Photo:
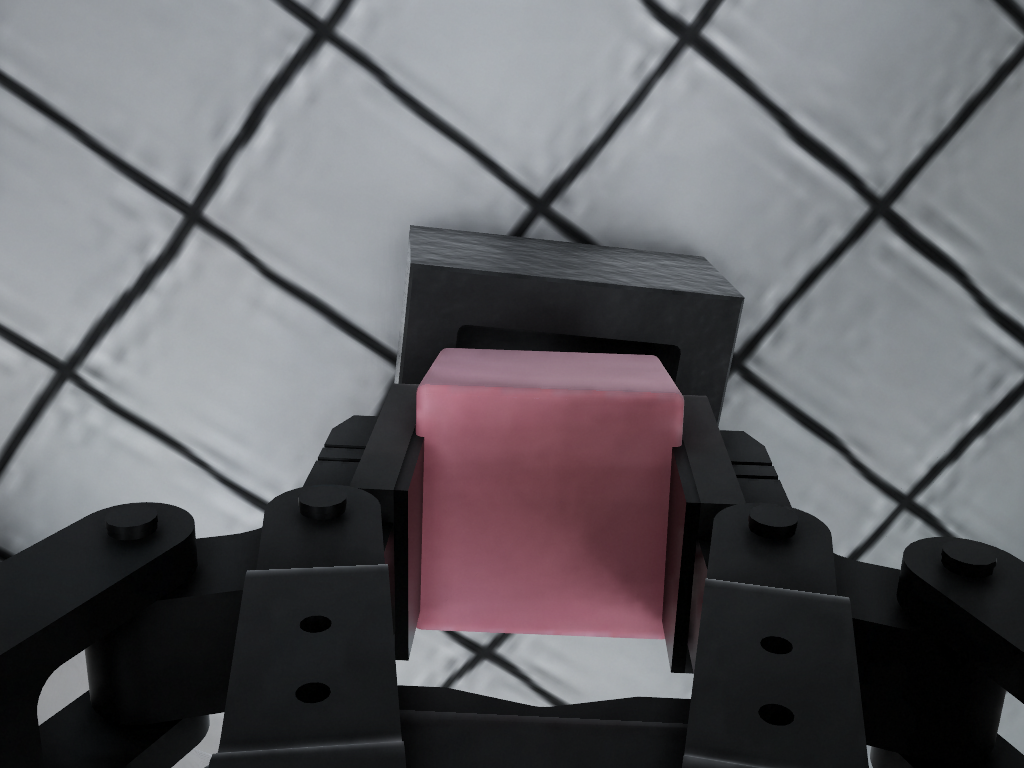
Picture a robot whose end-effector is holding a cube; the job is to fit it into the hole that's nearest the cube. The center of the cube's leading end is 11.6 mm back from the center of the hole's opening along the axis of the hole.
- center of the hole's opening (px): (556, 436)
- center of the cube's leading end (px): (545, 454)
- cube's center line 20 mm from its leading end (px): (545, 488)
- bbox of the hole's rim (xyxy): [434, 324, 682, 540]
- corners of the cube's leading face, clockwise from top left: (440, 346), (659, 354), (648, 559), (435, 550)
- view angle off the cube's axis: 13°
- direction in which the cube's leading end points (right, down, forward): [0.03, -0.17, 0.98]
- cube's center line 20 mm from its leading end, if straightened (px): (562, 514)
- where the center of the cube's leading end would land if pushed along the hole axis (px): (537, 425)
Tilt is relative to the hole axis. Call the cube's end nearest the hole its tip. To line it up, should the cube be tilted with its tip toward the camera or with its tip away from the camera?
Tilt it 12° with its tip toward the camera.
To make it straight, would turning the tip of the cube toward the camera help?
Yes
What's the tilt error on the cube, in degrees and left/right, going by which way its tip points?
3° right
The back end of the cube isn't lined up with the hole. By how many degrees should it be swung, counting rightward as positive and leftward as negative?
+3°
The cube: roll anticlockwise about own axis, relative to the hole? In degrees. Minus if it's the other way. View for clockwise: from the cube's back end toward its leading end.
5
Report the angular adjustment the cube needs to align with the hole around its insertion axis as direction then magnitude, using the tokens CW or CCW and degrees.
CW 5
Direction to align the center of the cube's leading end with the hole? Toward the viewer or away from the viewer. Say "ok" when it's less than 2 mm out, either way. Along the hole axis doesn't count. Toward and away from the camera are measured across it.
away
